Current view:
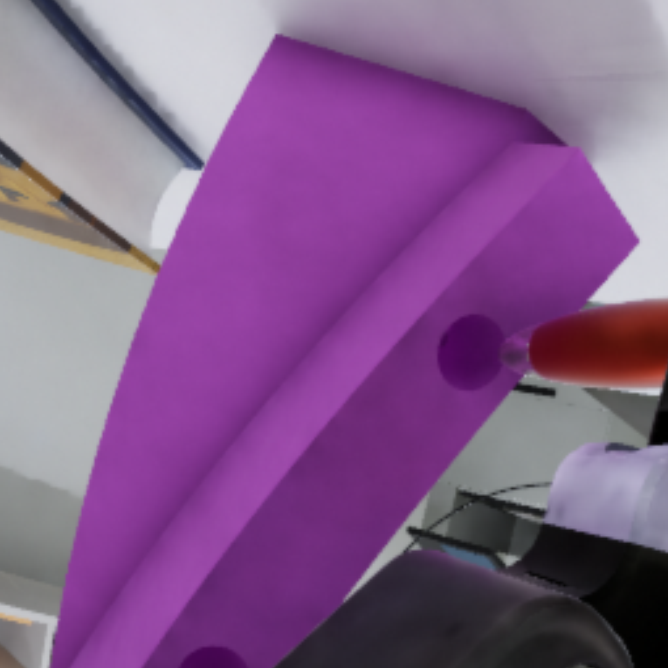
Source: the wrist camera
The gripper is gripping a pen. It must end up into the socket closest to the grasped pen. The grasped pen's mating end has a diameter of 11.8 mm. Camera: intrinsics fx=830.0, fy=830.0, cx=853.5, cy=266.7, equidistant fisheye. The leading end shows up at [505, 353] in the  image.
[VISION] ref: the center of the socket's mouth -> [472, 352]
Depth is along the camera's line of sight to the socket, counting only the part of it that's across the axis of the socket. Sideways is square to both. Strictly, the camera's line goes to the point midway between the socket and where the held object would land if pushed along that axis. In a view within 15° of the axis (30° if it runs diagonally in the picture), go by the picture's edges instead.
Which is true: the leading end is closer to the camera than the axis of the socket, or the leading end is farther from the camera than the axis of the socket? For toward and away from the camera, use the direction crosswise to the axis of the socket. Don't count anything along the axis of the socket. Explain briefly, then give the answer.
Leading end at [505, 353], socket at [472, 352]
Gap along the axis ≈ 1.7 mm
Pushed straight in, it lands at [501, 351]
Its miss has a component of 26.0 px farther from the camera
Scale that way ≈ 4.65 px/mm
Offset = 26.0 / 4.65 = 5.6 mm
Answer: farther
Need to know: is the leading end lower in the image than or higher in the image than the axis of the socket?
higher
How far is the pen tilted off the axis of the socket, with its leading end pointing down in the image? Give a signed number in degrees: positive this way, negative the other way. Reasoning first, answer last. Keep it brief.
Leading end at [505, 353]
30 mm back along its center line: [606, 347]
If it were straight, that would be at [601, 398]
The difference has a component of 47.9 px up in the image
At about 6.45 px/mm, that's 47.9 / 6.45 = 7.4 mm
Its back end leans asin(7.4 / 30) = 14° that way, so its leading end points down in the image
Answer: +14
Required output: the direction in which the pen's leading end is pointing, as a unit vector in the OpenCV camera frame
[-0.82, 0.11, 0.56]
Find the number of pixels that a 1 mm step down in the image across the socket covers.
5.6
